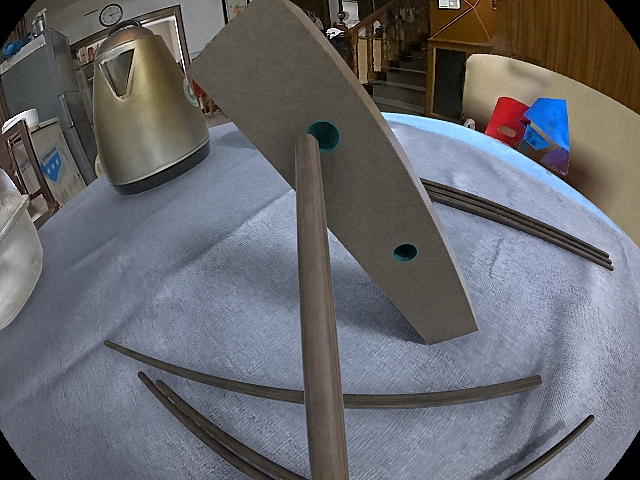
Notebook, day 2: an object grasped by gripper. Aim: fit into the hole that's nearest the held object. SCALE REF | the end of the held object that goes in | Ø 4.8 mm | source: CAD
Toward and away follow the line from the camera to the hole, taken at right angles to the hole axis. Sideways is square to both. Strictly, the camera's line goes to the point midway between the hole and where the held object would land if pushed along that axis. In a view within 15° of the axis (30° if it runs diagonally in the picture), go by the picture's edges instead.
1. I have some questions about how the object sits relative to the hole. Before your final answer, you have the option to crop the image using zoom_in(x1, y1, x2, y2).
zoom_in(230, 90, 400, 260)
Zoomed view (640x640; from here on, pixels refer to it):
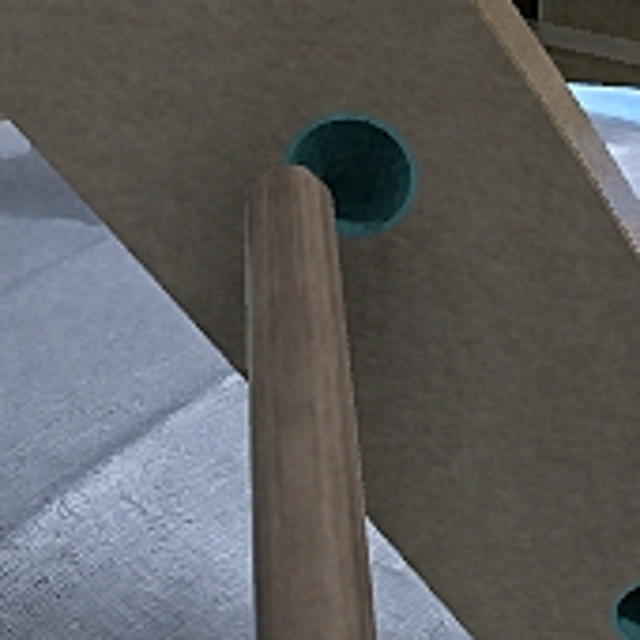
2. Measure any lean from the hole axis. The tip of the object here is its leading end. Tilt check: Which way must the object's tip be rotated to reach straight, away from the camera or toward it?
The tip must be rotated 17° away from the camera.
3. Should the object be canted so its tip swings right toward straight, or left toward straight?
Right
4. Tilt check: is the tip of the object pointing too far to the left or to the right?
left
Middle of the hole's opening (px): (349, 176)
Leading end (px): (288, 186)
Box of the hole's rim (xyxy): [288, 118, 411, 232]
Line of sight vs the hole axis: 20 degrees
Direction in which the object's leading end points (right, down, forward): [-0.07, -0.90, 0.44]
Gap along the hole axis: 4 mm
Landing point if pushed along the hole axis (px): (299, 165)
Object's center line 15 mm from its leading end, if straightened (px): (228, 310)
